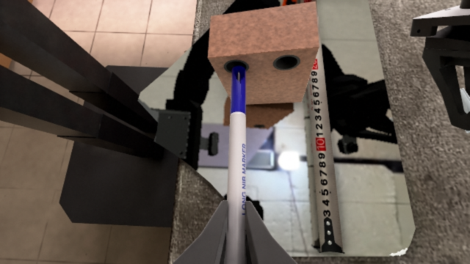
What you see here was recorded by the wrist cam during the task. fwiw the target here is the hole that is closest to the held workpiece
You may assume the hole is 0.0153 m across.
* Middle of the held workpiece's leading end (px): (238, 70)
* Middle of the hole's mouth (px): (236, 67)
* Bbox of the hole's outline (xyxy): [226, 61, 246, 72]
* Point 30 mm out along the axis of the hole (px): (235, 104)
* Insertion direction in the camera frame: [0.03, -0.97, 0.24]
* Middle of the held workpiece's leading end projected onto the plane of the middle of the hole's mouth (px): (238, 65)
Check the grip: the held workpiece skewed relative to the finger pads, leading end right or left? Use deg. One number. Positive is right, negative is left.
0
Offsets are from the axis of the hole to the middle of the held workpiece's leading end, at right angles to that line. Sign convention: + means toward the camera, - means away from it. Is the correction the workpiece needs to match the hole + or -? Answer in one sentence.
The correction is -.
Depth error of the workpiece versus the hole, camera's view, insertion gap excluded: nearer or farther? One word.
nearer
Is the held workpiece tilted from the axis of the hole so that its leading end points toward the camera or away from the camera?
Away
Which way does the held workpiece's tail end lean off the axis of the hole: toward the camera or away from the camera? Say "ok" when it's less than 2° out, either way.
Toward
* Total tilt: 11°
